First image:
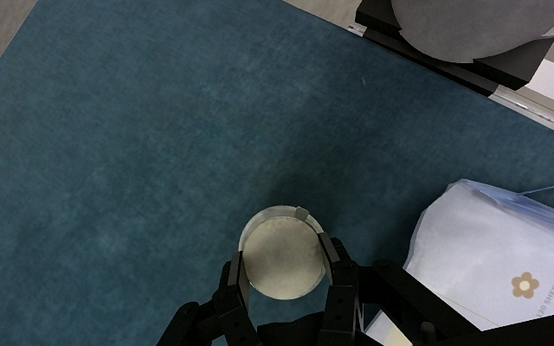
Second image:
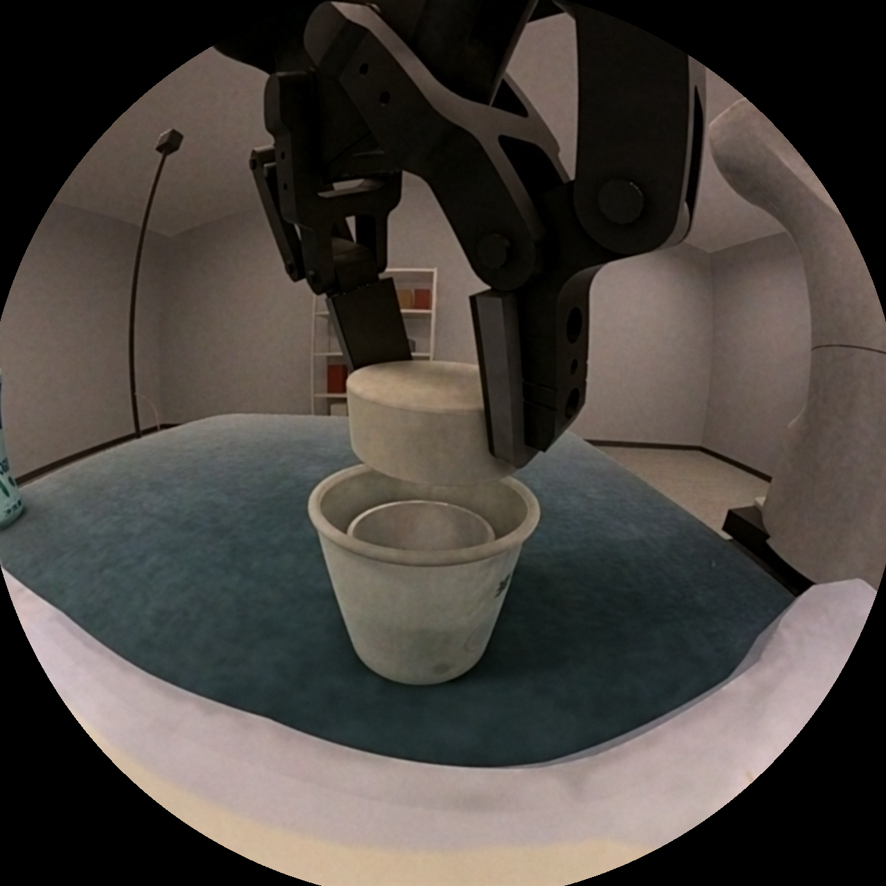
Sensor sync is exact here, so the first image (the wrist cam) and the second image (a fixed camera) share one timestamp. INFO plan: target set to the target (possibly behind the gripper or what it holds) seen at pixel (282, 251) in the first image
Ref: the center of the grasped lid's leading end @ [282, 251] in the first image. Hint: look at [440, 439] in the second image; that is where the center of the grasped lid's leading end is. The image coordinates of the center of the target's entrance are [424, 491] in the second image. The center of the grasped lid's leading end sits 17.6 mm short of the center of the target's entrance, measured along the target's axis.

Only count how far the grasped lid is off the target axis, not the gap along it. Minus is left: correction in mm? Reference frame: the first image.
-3.2 mm
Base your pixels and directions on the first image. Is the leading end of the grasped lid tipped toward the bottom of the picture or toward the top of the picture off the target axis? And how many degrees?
4.0° up
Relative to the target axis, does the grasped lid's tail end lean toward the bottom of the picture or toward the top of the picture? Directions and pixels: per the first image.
down
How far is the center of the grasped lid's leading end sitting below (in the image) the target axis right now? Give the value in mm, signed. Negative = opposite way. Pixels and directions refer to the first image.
-3.3
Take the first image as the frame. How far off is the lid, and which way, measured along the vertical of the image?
3.3 mm toward the top
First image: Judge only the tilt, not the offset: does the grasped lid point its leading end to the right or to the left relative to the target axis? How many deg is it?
9.6° left
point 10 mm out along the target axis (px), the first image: [280, 253]
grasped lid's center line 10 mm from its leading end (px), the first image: [282, 254]
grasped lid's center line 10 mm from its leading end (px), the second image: [442, 407]
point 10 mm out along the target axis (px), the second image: [425, 461]
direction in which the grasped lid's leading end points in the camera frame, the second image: [-0.07, 0.91, 0.41]
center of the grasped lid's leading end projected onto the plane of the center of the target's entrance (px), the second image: [438, 493]
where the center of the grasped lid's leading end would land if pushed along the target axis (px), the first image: [286, 247]
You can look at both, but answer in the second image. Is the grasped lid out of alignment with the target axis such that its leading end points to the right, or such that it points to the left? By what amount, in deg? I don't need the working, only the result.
1.4° left
